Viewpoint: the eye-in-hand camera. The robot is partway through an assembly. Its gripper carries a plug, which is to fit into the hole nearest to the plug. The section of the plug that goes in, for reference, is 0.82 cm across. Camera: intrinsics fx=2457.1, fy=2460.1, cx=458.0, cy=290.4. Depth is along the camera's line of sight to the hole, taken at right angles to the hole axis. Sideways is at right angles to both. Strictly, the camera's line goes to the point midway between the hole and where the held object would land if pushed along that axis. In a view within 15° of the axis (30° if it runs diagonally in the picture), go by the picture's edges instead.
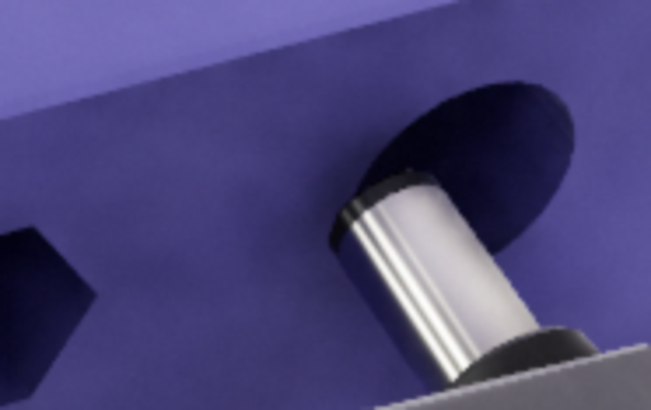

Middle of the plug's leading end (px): (378, 208)

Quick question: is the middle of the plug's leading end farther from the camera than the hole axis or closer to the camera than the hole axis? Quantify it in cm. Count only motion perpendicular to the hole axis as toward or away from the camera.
Closer, 0.5 cm

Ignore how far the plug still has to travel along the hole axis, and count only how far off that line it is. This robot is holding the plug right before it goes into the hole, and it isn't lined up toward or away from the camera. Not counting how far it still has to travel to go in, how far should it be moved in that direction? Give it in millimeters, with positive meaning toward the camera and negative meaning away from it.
-5 mm
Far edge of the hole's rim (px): (506, 247)
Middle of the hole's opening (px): (462, 186)
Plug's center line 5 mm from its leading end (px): (438, 295)
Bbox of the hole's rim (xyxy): [345, 82, 574, 285]
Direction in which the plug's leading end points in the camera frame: [-0.52, -0.75, 0.42]

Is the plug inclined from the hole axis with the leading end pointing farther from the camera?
No

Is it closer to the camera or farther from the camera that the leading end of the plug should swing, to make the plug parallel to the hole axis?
Farther
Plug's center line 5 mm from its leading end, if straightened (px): (435, 285)
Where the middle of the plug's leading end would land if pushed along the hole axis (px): (361, 185)
